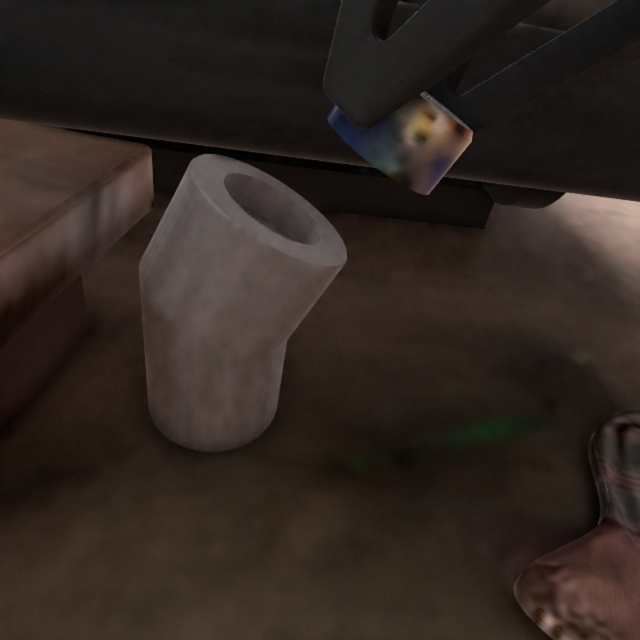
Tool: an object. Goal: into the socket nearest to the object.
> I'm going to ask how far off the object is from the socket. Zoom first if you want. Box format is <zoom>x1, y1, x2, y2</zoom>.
<zoom>120, 0, 490, 370</zoom>
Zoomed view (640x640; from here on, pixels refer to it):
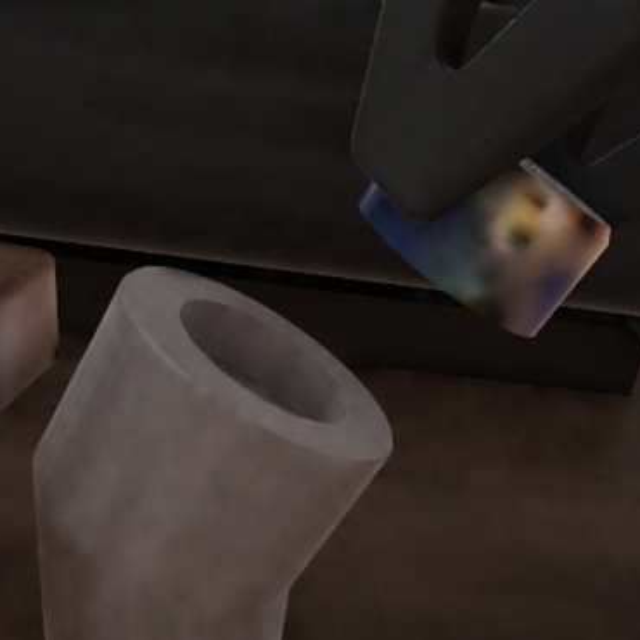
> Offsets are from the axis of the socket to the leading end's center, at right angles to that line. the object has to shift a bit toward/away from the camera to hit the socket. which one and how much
away, 10.0 mm
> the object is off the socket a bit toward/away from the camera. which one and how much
toward, 10.0 mm
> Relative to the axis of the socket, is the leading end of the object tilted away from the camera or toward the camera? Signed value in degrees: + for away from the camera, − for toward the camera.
2
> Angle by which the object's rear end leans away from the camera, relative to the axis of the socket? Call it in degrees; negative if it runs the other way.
-2
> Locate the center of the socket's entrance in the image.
(267, 359)
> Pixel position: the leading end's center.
(449, 267)
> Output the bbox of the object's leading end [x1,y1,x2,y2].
[357, 199, 535, 336]
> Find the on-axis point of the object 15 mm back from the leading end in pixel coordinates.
(519, 168)
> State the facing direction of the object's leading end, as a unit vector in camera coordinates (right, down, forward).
[-0.55, 0.69, 0.48]
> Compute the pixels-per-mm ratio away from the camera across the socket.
2.1
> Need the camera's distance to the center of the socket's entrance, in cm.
14.1 cm
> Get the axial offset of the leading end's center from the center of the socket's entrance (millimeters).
29.3 mm
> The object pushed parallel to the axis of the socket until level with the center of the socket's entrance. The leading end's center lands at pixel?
(332, 431)
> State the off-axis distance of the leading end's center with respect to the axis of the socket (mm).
17.6 mm
